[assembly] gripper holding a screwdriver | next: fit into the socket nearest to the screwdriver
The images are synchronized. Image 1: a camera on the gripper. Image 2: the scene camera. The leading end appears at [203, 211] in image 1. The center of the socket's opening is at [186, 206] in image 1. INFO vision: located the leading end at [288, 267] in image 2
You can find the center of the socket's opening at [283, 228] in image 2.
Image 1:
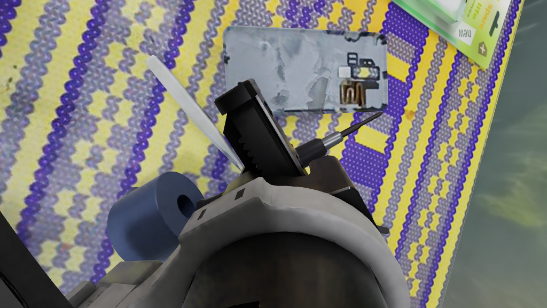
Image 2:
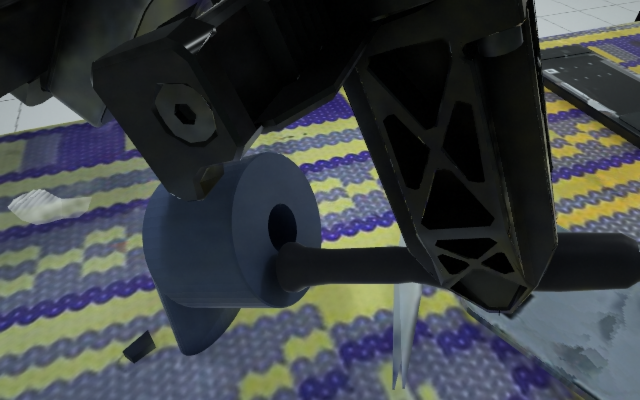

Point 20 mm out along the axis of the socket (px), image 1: [211, 192]
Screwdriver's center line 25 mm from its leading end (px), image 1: [234, 194]
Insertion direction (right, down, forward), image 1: [-0.86, 0.47, 0.21]
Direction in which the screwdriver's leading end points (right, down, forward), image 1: [-0.86, 0.49, 0.17]
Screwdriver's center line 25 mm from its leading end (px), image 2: [360, 265]
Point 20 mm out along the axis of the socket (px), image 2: [336, 222]
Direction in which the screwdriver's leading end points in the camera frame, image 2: [-0.88, 0.09, 0.47]
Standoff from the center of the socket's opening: 3 mm
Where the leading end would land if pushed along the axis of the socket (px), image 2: [280, 267]
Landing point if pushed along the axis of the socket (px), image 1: [199, 213]
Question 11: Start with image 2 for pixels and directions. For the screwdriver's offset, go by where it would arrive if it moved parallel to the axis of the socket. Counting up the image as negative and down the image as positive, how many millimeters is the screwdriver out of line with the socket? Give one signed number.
+13 mm
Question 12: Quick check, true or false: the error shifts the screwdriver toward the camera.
True
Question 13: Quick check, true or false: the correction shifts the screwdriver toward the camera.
False
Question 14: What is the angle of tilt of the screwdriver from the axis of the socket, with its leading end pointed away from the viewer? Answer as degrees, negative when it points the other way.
-2
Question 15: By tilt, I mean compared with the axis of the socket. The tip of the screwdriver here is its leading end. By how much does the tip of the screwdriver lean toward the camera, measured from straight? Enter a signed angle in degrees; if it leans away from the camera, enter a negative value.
2°
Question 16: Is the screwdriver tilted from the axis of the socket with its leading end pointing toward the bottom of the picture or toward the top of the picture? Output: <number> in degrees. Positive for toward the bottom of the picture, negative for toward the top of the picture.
-1
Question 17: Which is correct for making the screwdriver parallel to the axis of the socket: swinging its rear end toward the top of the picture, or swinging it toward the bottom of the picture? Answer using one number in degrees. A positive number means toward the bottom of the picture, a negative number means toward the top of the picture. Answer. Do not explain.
-1
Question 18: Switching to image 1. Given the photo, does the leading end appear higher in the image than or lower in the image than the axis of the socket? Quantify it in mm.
8 mm lower
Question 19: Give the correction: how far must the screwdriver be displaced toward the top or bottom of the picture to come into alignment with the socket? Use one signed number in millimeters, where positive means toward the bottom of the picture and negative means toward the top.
-8 mm
